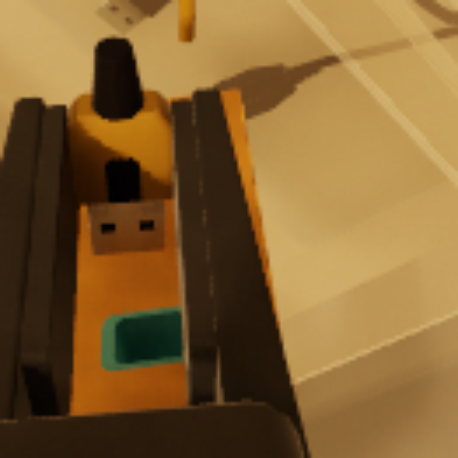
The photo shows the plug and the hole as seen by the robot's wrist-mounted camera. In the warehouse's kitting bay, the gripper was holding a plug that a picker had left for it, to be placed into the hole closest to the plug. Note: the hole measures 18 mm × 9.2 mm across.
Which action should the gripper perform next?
Swing the plug's rear end 6° left, pivoting on its leading end. Shift the plug 3 mm right and 7 mm to the near side. Then guide it straight in.
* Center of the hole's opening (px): [167, 334]
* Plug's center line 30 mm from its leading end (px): [117, 99]
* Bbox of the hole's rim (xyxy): [113, 305, 222, 365]
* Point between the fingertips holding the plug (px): [123, 154]
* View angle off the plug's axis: 43°
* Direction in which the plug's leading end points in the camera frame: [-0.01, 0.81, 0.59]
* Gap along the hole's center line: 16 mm
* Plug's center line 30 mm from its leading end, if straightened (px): [93, 99]
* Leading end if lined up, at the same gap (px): [152, 270]
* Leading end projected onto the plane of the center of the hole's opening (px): [145, 306]
